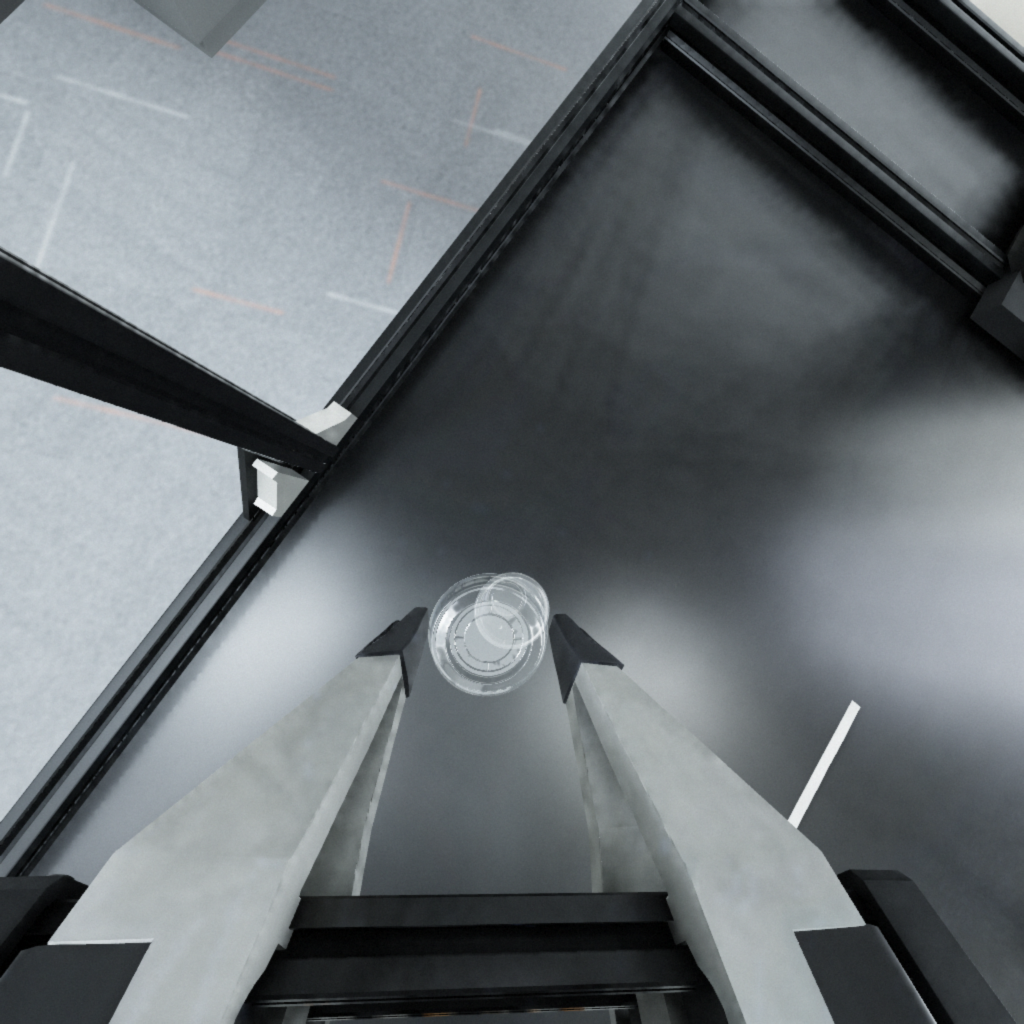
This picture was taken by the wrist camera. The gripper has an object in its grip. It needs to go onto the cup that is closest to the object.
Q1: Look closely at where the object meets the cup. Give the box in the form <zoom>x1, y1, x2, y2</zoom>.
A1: <zoom>320, 500, 570, 750</zoom>
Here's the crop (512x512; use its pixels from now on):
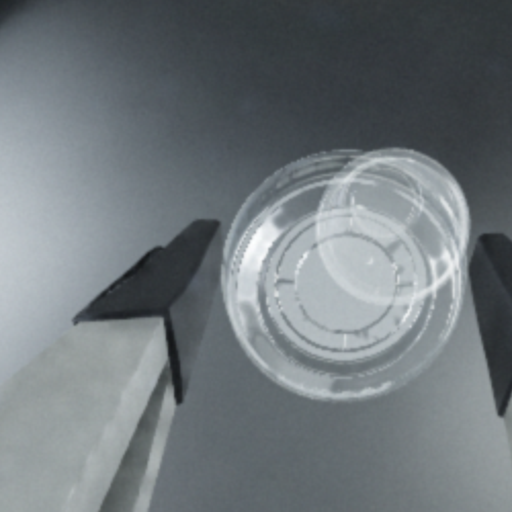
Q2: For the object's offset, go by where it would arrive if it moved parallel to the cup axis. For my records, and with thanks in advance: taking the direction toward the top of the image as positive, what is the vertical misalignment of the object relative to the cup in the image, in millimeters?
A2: +6 mm
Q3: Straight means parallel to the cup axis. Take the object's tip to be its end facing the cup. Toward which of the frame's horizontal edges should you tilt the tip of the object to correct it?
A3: Toward the bottom edge
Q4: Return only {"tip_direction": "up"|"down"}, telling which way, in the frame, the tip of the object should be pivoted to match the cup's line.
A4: {"tip_direction": "down"}
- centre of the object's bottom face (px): (345, 272)
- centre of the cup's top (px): (393, 227)
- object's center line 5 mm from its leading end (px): (345, 284)
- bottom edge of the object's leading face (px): (345, 392)
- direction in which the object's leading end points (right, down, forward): [-0.07, -0.07, 0.99]
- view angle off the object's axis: 24 degrees
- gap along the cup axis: 58 mm
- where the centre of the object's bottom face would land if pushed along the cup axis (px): (340, 205)
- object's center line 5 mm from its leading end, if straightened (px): (346, 281)
